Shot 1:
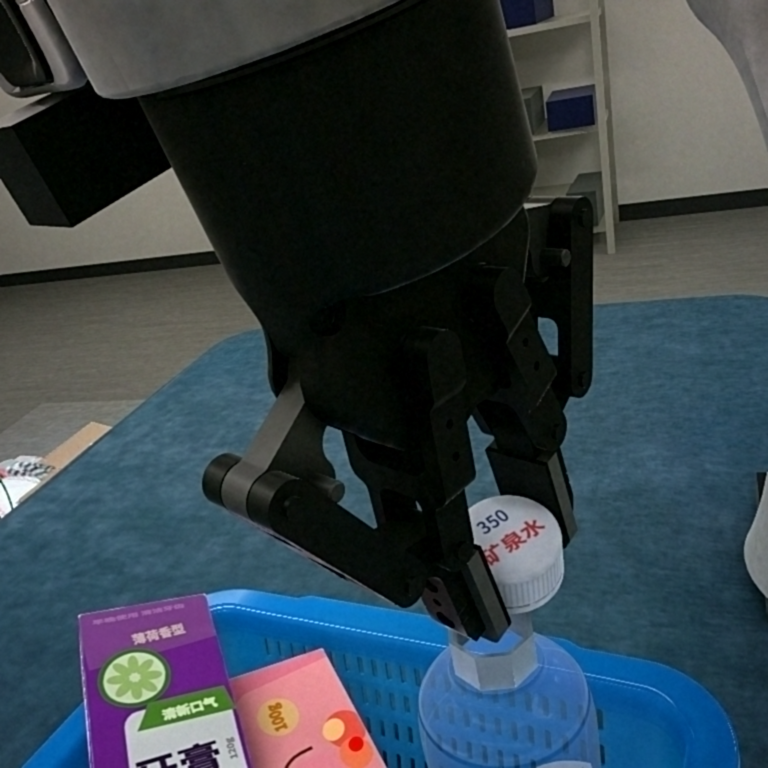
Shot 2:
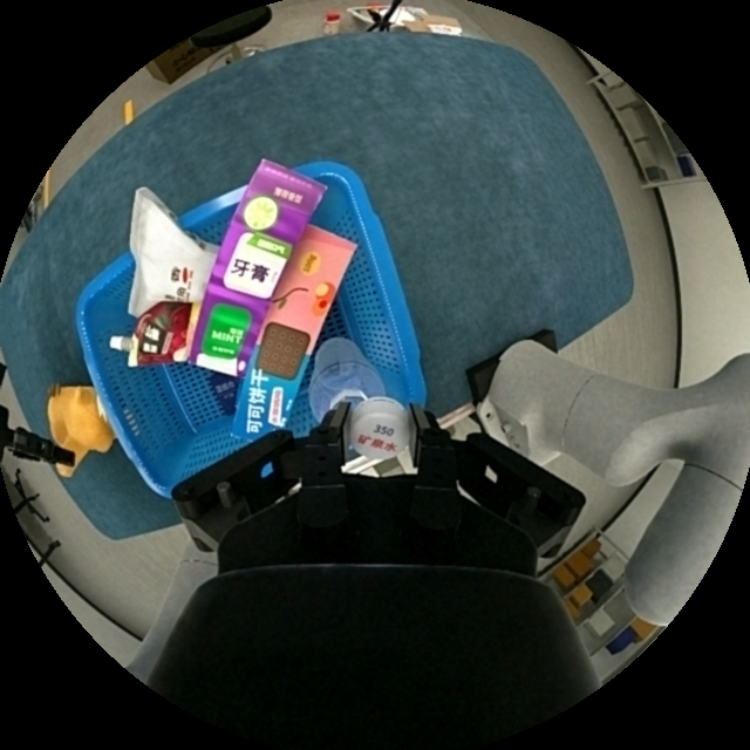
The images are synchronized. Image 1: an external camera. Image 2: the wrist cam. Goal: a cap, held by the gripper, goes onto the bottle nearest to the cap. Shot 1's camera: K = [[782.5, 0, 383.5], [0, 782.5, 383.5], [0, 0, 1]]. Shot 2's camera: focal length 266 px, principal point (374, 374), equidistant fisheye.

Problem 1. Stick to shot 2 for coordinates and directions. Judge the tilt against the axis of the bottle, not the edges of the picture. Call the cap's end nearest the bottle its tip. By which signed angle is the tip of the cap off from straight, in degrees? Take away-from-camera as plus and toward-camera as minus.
-7.8°
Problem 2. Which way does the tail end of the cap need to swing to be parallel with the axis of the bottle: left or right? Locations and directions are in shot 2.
right
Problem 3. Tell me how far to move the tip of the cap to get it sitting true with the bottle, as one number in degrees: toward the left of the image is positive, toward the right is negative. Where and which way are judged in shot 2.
14.1°
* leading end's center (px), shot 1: (509, 567)
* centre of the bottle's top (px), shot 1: (489, 625)
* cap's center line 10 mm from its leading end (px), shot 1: (507, 548)
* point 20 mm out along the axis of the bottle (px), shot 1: (480, 574)
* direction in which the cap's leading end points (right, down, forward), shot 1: [0.17, 0.74, 0.65]
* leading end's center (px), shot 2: (379, 420)
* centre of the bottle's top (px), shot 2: (352, 416)
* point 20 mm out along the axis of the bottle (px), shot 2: (356, 430)
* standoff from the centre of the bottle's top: 11 mm
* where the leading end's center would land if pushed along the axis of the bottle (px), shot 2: (376, 413)
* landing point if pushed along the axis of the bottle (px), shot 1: (514, 596)
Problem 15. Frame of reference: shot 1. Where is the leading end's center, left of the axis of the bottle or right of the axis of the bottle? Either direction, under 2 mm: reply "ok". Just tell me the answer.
right
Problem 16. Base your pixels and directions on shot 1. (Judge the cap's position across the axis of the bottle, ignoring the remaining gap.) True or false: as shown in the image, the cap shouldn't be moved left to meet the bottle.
False
